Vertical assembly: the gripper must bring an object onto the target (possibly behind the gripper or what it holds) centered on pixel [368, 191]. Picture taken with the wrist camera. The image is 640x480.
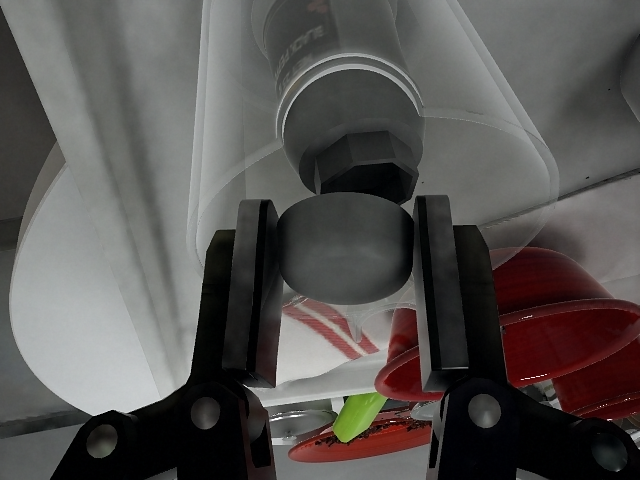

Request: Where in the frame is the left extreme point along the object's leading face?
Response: [278, 238]
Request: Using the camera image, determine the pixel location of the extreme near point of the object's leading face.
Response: [334, 192]
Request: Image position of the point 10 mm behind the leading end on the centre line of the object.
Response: [345, 273]
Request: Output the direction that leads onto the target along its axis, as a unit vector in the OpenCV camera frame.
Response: [-0.15, -0.85, 0.51]
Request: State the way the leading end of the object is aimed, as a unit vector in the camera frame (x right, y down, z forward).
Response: [0.03, -0.85, 0.52]
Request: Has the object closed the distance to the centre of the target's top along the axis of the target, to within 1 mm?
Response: No
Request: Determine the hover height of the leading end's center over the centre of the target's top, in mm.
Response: 12 mm
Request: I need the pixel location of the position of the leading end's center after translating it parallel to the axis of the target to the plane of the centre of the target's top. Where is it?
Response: [336, 192]
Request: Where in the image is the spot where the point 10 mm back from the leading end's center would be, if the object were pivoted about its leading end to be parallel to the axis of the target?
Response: [353, 272]
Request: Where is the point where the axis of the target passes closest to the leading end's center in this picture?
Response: [378, 232]
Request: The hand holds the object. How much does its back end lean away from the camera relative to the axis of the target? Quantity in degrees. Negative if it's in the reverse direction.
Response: -2
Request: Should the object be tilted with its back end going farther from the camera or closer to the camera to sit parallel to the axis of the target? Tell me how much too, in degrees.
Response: Farther, 2°
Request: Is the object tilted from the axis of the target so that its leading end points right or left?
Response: Right
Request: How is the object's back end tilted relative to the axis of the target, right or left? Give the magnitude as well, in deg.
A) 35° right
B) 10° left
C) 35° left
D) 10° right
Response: B
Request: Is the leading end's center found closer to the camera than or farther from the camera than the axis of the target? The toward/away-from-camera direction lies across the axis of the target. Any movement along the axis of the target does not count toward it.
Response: Closer
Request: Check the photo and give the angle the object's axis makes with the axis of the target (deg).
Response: 11°
